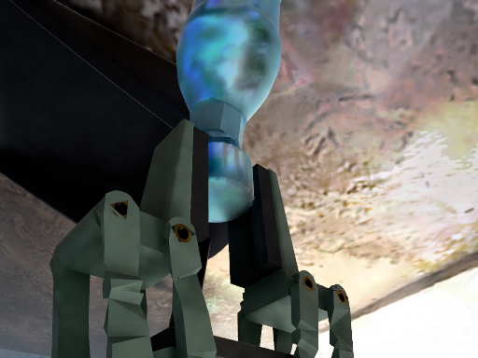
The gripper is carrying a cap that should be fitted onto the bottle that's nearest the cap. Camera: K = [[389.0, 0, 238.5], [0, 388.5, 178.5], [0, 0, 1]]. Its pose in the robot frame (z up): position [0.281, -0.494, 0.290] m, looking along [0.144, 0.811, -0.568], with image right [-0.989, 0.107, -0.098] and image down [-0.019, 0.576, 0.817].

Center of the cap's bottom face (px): [215, 166]
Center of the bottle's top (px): [213, 146]
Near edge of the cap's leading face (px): [220, 141]
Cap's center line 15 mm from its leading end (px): [216, 193]
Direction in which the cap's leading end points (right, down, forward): [-0.04, -0.76, 0.64]
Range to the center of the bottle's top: 18.2 cm
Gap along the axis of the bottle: 13.0 mm
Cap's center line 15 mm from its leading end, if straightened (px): [211, 195]
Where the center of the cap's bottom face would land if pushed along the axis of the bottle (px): [219, 144]
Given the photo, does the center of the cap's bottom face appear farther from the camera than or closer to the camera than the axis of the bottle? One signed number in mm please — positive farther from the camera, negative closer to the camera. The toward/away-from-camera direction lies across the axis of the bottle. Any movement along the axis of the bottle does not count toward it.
-2.7
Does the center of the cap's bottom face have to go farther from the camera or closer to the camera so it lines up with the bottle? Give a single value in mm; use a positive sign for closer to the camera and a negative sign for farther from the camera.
-2.7
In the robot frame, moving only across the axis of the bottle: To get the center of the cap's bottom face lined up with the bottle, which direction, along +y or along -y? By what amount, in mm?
+y, 1.9 mm
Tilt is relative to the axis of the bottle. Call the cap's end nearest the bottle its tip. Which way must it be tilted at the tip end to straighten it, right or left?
right
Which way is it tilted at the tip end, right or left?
left
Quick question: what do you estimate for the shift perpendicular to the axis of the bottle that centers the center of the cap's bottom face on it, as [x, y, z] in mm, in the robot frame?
[3.3, 1.9, 0.0]
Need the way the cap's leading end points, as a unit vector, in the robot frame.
[0.15, 0.08, -0.99]
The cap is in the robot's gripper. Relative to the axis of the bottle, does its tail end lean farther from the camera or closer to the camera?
Closer
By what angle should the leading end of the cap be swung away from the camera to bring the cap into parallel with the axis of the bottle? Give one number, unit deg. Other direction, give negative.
-6.5
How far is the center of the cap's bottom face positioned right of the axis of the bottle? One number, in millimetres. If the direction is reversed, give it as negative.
2.7
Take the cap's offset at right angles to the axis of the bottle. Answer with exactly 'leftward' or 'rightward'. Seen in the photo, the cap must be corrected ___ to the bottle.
leftward
